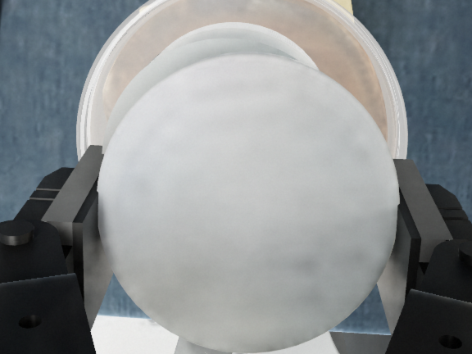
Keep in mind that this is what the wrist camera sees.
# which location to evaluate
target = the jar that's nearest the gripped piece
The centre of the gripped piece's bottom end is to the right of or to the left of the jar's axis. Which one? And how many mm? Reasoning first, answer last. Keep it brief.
Leading end at (248, 193), jar at (226, 163)
Gap along the axis ≈ 7.2 mm
Pushed straight on, it lands at (248, 182)
Its miss has a component of 24.2 px to the right
Scale that way ≈ 5.2 px/mm
Offset = 24.2 / 5.2 = 4.7 mm
Final answer: Right, 4.7 mm
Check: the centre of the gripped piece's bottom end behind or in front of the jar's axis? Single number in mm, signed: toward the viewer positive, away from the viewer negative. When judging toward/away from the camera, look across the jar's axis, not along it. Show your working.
Leading end at (248, 193), jar at (226, 163)
Gap along the axis ≈ 7.2 mm
Pushed straight on, it lands at (248, 182)
Its miss has a component of 16.9 px away from the viewer
Scale that way ≈ 5.06 px/mm
Offset = 16.9 / 5.06 = 3.3 mm
Final answer: -3.3
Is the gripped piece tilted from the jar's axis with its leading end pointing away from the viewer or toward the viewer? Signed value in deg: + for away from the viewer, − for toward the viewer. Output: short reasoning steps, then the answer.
If it were straight, the gripped piece would be seen about 17° from end-on
It's seen about 13° from end-on
Its rear end leans 17 - 13 = 4° toward the viewer, so its leading end points away from the viewer
Final answer: +4
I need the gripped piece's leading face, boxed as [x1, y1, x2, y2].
[107, 52, 389, 331]
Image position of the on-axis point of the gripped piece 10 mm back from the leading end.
(247, 206)
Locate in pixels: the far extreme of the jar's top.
(213, 283)
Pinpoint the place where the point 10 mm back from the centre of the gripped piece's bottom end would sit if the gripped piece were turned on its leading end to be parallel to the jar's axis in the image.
(247, 210)
